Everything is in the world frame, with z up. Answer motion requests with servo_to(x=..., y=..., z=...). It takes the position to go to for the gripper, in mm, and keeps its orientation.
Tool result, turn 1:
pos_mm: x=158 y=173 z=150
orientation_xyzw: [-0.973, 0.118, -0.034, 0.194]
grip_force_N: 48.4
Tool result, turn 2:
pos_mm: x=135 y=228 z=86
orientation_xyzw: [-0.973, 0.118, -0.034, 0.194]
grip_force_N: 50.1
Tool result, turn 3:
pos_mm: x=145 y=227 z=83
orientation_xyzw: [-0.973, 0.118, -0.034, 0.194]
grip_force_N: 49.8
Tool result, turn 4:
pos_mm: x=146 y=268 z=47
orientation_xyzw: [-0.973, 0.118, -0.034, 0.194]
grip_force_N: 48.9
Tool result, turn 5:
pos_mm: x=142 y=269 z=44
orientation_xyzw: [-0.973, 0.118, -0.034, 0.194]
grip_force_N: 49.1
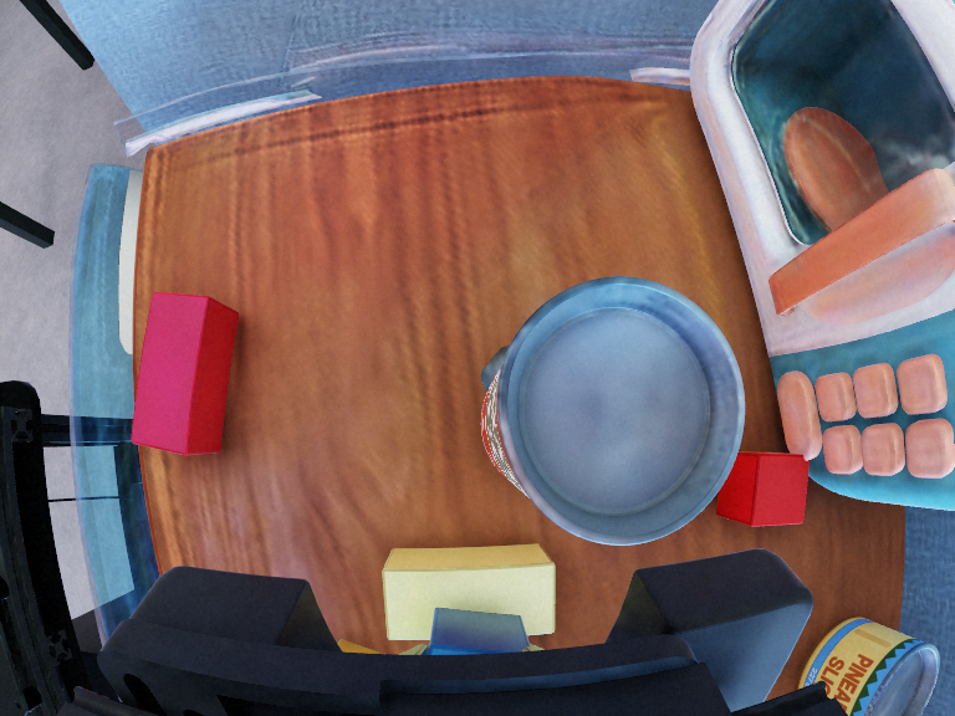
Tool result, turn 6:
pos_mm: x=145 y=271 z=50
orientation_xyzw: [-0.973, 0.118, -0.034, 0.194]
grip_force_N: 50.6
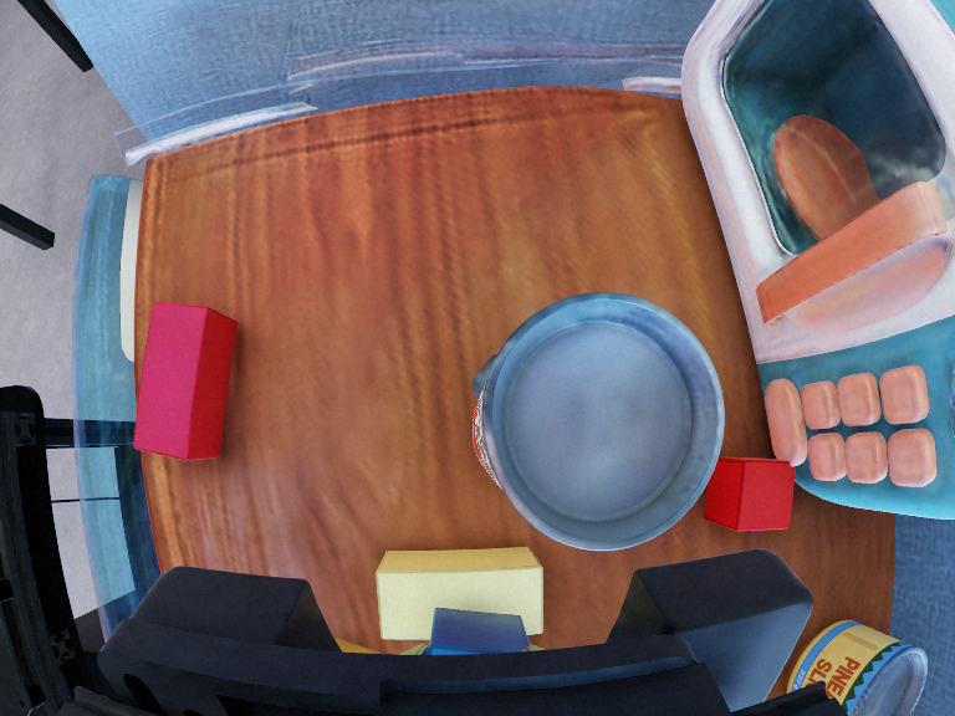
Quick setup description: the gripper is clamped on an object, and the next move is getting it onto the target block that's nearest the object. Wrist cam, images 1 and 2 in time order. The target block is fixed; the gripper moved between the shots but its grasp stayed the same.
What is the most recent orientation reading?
[-0.973, 0.118, -0.034, 0.194]
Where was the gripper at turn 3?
x=145 y=227 z=83
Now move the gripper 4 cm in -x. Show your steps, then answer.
Now at x=145 y=271 z=50
Move by x=-40 y=0 z=0
x: 145 - 40 = 105
y: 271 + 0 = 271
z: 50 + 0 = 50
Answer: servo_to(x=105, y=271, z=50)
